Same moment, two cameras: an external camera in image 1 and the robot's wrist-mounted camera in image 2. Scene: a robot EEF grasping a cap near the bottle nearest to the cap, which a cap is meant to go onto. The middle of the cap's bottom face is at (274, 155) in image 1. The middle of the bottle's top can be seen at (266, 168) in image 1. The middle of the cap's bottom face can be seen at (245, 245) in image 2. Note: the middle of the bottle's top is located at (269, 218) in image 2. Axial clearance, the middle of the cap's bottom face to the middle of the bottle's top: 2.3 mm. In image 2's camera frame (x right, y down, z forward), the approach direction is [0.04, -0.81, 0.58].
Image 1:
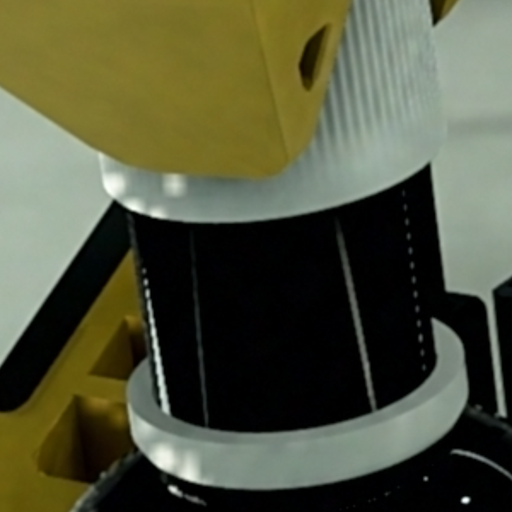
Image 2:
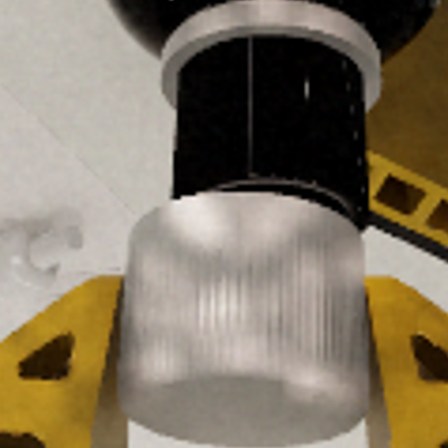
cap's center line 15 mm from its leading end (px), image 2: (243, 373)
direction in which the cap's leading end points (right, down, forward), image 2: [0.04, -0.80, 0.60]
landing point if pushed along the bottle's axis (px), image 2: (246, 226)
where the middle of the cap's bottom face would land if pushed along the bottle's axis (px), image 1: (278, 182)

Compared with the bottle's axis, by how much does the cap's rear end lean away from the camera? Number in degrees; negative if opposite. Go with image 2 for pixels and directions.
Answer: -1

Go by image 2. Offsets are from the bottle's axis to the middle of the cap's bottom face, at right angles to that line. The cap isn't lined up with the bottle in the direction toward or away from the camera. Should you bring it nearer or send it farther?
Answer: Nearer

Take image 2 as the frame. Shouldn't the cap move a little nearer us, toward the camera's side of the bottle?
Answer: Yes

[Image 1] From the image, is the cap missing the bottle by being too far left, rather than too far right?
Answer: No

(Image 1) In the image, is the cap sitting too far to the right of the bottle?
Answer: Yes
